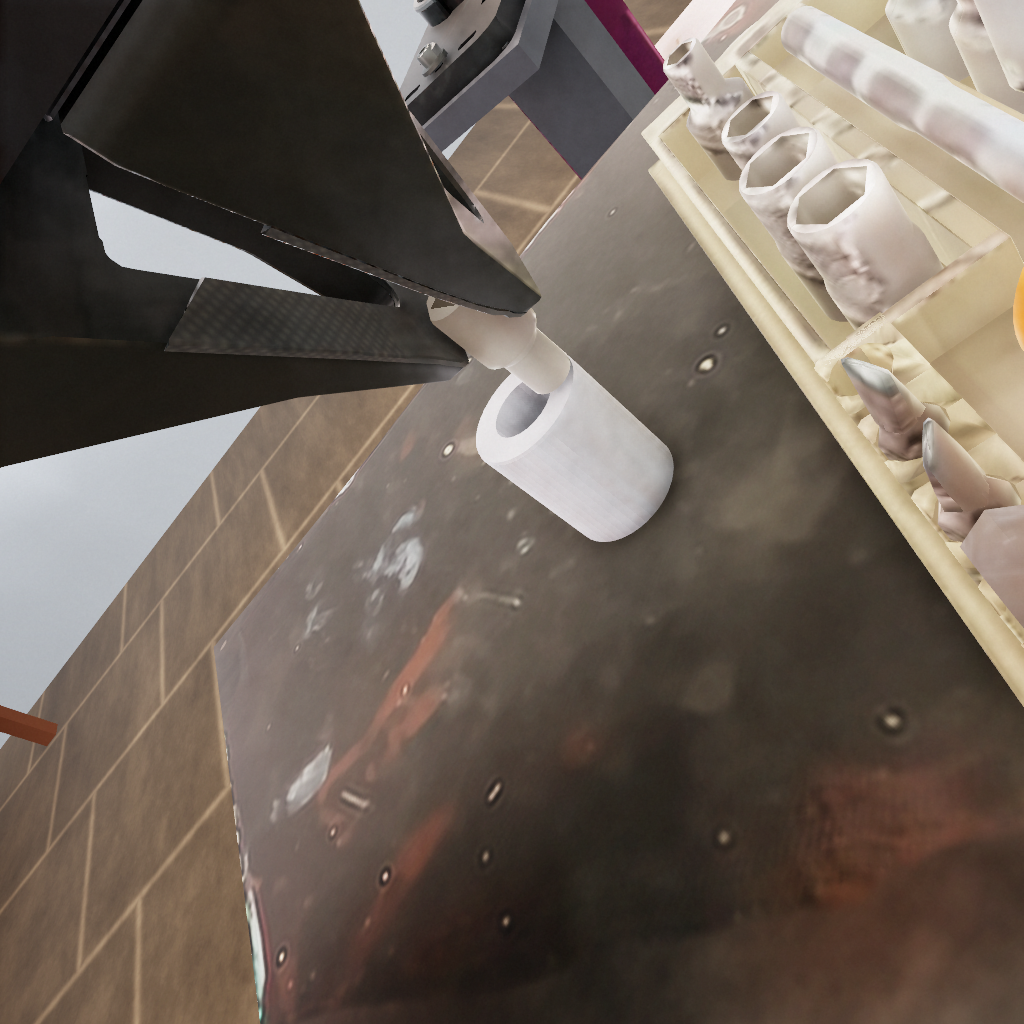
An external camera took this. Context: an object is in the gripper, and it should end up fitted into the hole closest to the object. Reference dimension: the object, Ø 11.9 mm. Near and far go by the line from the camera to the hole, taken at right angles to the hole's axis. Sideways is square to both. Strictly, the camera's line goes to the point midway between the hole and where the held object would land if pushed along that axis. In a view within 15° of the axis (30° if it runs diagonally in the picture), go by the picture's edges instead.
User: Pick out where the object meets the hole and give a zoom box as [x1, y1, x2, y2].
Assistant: [400, 260, 610, 470]
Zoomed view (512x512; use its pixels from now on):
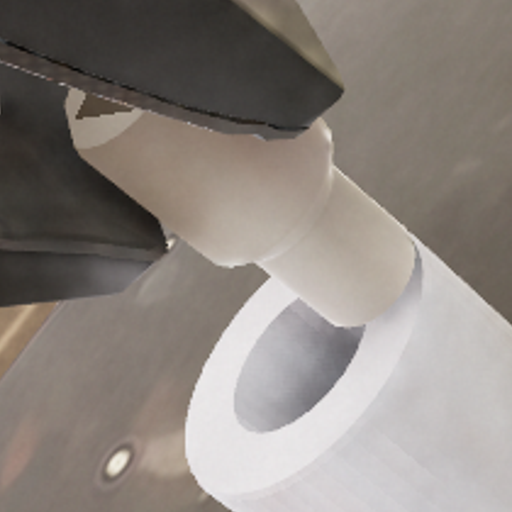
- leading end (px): (371, 279)
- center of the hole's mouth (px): (298, 356)
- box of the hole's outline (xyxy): [233, 280, 367, 433]
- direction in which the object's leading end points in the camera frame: [0.66, 0.41, 0.63]

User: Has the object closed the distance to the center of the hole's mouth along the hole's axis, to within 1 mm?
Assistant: yes
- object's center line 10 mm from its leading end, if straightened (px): (276, 194)
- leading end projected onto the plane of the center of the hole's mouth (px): (375, 282)

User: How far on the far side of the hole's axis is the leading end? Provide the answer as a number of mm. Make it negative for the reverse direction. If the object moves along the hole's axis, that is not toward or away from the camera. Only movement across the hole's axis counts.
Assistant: -1.7

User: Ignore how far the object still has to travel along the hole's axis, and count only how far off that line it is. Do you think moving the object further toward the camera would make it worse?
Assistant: Yes

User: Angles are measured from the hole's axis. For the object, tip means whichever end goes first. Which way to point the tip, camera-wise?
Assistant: Toward the camera.

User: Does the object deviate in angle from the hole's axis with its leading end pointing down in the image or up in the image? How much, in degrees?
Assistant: 2 degrees up

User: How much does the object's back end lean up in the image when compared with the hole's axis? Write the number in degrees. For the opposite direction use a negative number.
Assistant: -2
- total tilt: 6 degrees
